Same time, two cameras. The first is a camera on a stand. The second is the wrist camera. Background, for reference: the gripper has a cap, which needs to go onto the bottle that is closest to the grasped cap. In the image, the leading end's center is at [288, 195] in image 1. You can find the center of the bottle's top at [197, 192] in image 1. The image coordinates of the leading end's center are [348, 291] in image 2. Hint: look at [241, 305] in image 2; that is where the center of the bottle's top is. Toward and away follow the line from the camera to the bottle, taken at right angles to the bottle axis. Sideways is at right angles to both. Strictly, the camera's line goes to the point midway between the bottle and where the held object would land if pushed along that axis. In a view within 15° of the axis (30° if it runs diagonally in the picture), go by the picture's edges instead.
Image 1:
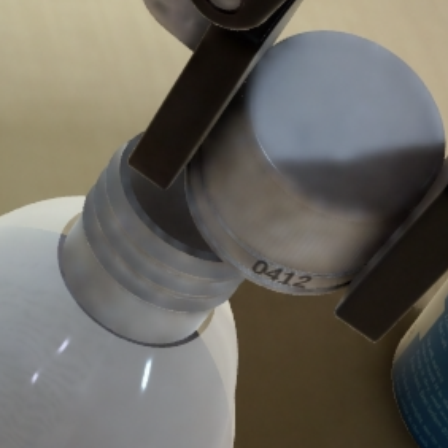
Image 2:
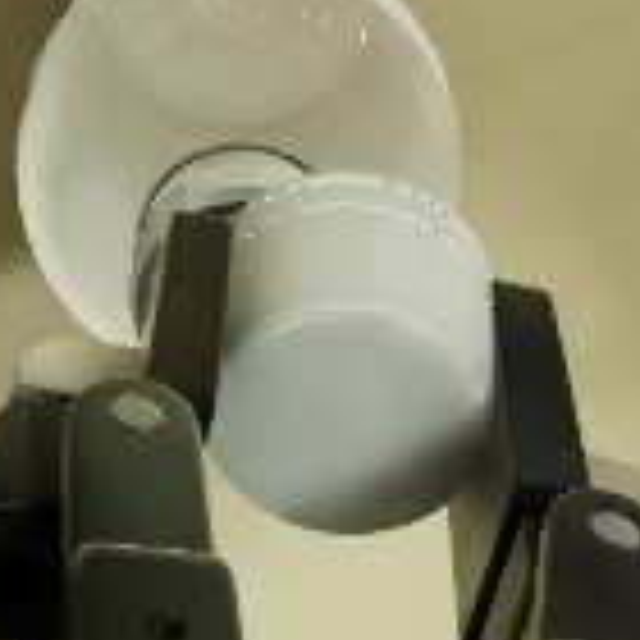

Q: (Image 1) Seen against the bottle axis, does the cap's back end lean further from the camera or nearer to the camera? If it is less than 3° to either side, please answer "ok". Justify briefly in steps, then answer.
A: Leading end at [288, 195]
20 mm back along its center line: [339, 131]
If it were straight, that would be at [357, 108]
The difference has a component of 24.1 px nearer to the camera
At about 4.36 px/mm, that's 24.1 / 4.36 = 5.5 mm
Its back end leans asin(5.5 / 20) = 16° that way, so its leading end points further from the camera
Answer: nearer
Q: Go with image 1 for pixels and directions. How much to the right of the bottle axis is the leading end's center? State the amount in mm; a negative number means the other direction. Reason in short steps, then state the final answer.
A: Leading end at [288, 195], bottle at [197, 192]
Gap along the axis ≈ 4.9 mm
Pushed straight on, it lands at [273, 214]
Its miss has a component of 74.0 px to the right
Scale that way ≈ 6.78 px/mm
Offset = 74.0 / 6.78 = 10.9 mm
Answer: 10.9
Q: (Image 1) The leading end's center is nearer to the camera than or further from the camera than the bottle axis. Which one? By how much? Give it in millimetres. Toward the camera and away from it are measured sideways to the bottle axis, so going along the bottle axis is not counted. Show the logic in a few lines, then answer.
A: Image 1: leading end at [288, 195], bottle at [197, 192]
Image 2: leading end at [348, 291], bottle at [241, 305]
Let g be the gap along the axis, d the offset away from image 1's camera, and s the offset to the right in image 1
s ≈ 10.9 mm
In image 1 it looks 7.6 mm out along the axis: 0.75 g + 0.67 d - 0.02 s = 7.6
In image 2 it looks -1.3 mm out along the axis: 0.35 g - 0.9 d + 0.25 s = -1.3
Solving: g = 4.8 mm, d = 6.3 mm
Answer: 6.3 mm further
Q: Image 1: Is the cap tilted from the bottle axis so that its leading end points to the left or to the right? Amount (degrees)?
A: 1° right
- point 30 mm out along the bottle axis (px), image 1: [294, 58]
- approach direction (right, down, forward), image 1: [-0.40, 0.61, 0.68]
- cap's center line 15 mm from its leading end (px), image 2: [346, 375]
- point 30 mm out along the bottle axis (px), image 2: [243, 414]
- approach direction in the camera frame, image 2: [0.00, -0.14, 0.99]
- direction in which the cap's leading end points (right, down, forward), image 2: [0.08, -0.40, 0.91]
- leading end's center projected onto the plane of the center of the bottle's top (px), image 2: [346, 276]
